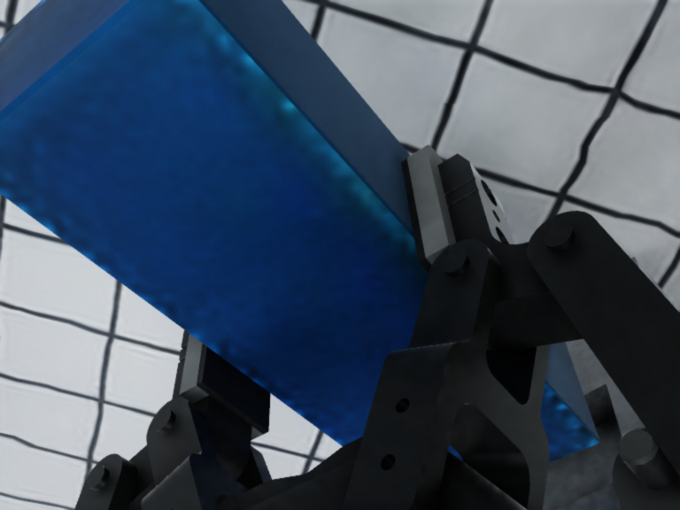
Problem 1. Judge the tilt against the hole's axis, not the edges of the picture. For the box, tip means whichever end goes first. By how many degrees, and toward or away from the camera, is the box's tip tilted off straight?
15 degrees, away from the camera.
